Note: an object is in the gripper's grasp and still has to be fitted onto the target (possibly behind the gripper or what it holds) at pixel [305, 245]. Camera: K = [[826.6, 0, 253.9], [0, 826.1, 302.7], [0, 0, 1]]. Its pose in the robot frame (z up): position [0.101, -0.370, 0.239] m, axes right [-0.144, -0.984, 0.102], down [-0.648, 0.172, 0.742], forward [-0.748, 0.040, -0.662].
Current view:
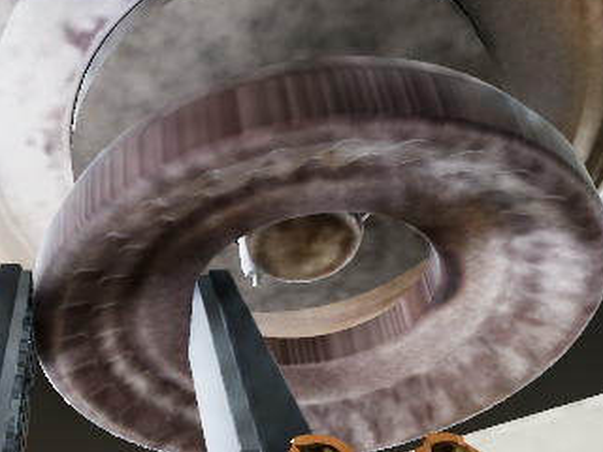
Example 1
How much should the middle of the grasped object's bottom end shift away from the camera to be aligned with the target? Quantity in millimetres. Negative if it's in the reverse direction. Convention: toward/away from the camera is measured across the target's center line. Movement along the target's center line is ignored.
+2
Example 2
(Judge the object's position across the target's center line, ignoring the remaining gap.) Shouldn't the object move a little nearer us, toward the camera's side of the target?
No
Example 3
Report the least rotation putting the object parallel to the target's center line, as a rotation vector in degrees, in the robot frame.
[0, 5, 0]
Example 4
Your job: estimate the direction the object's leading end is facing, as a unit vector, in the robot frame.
[0.09, -0.01, -1.00]
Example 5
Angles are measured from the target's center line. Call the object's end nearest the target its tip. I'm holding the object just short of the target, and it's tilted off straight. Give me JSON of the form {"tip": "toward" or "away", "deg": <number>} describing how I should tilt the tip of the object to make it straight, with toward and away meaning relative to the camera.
{"tip": "away", "deg": 5}
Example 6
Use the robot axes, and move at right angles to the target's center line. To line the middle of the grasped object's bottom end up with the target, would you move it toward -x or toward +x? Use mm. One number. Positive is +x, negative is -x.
-2
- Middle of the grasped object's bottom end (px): (311, 269)
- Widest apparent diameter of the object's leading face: 529 px
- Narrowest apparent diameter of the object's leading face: 335 px
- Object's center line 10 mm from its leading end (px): (318, 304)
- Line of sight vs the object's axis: 52 deg
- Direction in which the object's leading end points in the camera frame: [-0.11, -0.80, 0.59]
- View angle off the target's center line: 45 deg
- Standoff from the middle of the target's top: 10 mm
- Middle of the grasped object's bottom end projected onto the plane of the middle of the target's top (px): (305, 238)
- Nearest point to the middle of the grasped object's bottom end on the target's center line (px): (312, 276)
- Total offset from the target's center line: 2 mm
